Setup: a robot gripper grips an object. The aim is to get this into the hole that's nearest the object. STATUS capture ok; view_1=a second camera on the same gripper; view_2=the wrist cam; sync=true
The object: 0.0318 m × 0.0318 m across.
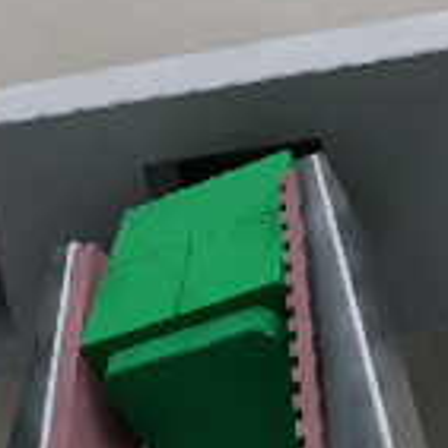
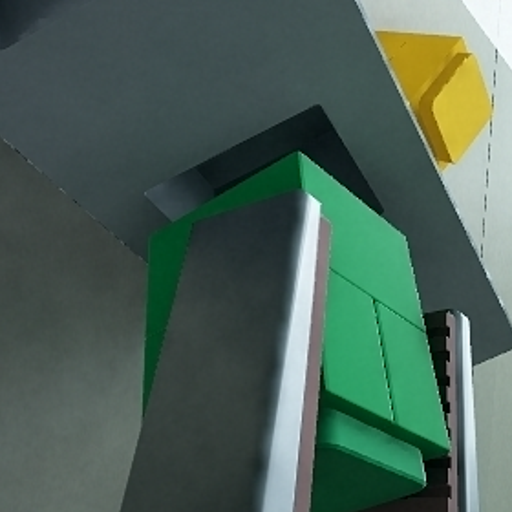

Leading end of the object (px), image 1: (244,252)
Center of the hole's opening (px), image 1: (247,234)
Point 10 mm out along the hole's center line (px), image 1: (241,256)
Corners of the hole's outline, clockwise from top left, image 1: (141,165), (319,137), (349,299), (180,321)
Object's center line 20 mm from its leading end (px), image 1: (235,320)
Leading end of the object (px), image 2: (280,236)
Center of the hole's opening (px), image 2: (272,202)
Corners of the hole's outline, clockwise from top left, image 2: (142,192), (319,102), (385,211), (234,283)
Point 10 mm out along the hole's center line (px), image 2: (284,245)
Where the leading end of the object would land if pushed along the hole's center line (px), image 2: (271,204)
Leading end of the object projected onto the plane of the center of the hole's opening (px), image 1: (248,235)
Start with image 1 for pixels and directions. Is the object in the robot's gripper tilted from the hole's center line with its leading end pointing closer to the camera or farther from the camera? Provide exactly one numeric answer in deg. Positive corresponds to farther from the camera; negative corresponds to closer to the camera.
-8
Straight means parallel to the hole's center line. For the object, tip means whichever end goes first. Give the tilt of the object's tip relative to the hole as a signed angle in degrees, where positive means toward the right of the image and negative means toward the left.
-4°
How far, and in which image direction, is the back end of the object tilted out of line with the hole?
4° to the right
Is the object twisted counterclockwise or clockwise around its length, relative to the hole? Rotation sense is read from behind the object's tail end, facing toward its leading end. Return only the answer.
Counterclockwise
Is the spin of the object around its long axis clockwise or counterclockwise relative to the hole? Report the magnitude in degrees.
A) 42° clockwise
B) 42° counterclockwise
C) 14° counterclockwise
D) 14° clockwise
C
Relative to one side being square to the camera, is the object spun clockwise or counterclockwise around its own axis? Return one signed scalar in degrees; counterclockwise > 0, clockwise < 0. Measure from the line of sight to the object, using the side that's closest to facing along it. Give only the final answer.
32
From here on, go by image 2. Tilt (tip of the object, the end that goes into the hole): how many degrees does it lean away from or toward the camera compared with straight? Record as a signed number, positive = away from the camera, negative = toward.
-2°
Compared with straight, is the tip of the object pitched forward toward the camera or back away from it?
The tip is pitched forward toward the camera.
